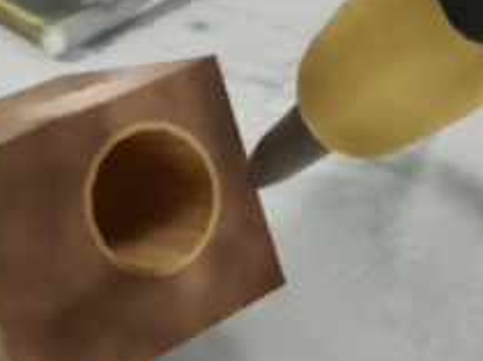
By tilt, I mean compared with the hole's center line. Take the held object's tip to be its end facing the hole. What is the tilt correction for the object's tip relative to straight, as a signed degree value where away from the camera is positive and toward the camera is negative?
-4°
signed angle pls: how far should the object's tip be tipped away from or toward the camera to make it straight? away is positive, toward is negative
-4°
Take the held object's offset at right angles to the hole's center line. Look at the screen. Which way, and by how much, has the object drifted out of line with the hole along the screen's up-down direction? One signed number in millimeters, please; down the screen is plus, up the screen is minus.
-4 mm
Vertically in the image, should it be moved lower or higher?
Lower
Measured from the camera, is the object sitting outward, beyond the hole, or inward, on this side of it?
Outward
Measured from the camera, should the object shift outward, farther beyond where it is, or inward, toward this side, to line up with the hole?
Inward
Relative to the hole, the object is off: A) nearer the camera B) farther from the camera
B
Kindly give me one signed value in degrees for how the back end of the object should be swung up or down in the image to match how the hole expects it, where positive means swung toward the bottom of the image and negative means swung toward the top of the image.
+25°
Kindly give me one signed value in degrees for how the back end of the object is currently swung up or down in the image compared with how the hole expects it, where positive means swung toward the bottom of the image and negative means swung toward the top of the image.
-25°
